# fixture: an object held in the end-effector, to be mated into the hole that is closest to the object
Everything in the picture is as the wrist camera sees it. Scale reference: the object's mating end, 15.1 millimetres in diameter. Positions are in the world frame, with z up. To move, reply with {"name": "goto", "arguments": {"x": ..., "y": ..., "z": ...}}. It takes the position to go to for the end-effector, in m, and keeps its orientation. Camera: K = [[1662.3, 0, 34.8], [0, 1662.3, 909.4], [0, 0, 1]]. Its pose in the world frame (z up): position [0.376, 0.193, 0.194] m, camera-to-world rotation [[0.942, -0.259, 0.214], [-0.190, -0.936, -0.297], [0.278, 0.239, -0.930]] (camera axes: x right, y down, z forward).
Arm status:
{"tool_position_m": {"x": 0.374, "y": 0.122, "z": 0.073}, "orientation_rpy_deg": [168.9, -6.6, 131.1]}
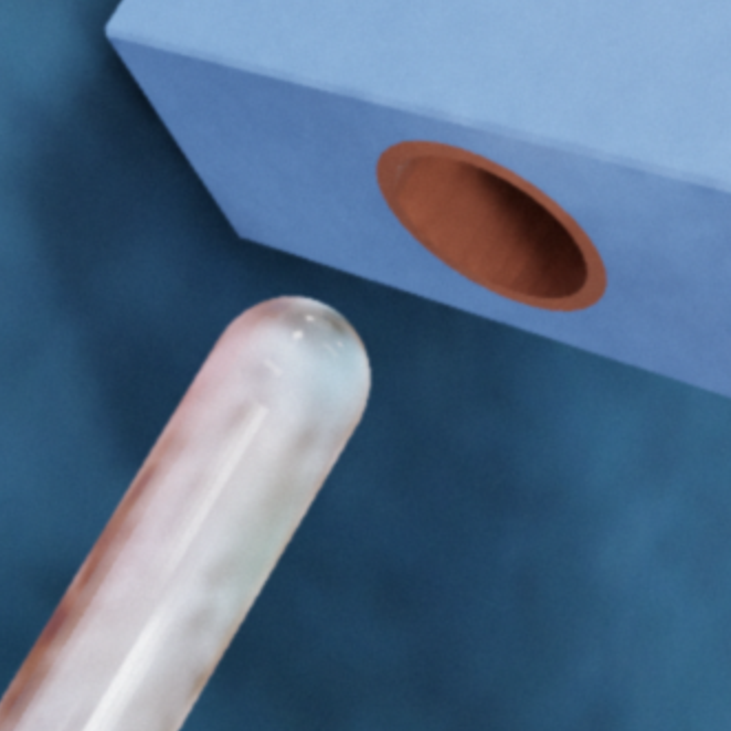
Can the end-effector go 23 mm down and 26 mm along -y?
{"name": "goto", "arguments": {"x": 0.374, "y": 0.096, "z": 0.050}}
